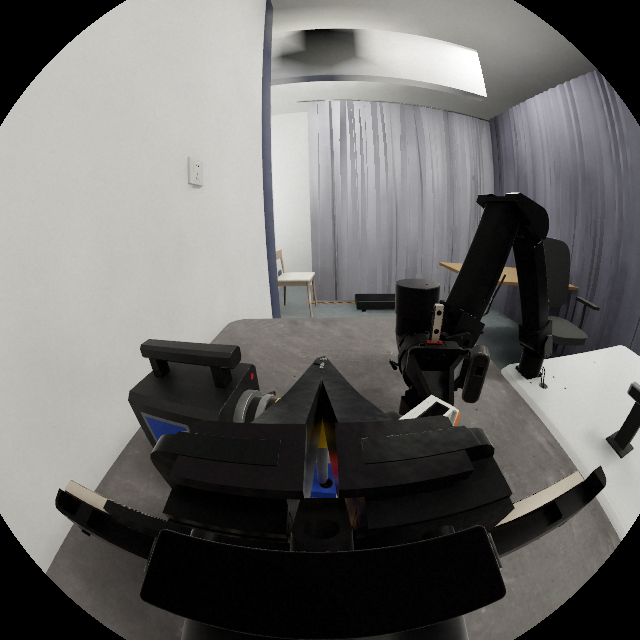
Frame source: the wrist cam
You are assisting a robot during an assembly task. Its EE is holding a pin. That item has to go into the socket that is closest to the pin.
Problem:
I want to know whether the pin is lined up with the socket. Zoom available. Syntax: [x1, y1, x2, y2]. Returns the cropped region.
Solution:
[270, 440, 370, 540]
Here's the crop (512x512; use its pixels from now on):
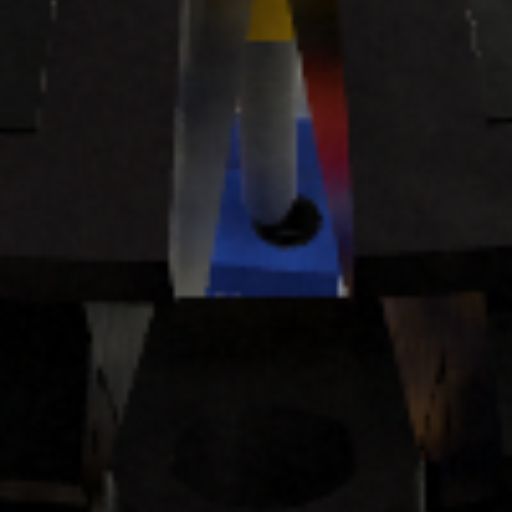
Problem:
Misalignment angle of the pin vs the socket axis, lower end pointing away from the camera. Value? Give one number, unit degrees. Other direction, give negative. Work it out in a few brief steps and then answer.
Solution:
If it were straight, the pin would be seen about 33° from end-on
It's seen about 29° from end-on
Its rear end leans 33 - 29 = 4° toward the camera, so its lower end points away from the camera
Final answer: 4
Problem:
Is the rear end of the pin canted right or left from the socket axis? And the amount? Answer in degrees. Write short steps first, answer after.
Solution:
Lower end at (268,213)
30 mm back along its center line: (266,96)
If it were straight, that would be at (262,83)
The difference has a component of 3.5 px right
At about 8.46 px/mm, that's 3.5 / 8.46 = 0.4 mm
Its rear end leans asin(0.4 / 30) = 1° that way, so its lower end points left
Final answer: Right, 1°
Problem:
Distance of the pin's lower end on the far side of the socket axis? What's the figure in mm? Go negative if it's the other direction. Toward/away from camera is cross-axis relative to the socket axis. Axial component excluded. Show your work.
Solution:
Lower end at (268,213), socket at (287,220)
Gap along the axis ≈ 1.0 mm
Pushed straight in, it lands at (269,217)
Its miss has a component of 4.6 px away from the camera
Scale that way ≈ 5.9 px/mm
Offset = 4.6 / 5.9 = 0.8 mm
Final answer: 0.8
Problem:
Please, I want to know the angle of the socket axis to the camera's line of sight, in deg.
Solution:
32°
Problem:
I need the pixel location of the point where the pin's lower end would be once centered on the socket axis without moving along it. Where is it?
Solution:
(287,217)
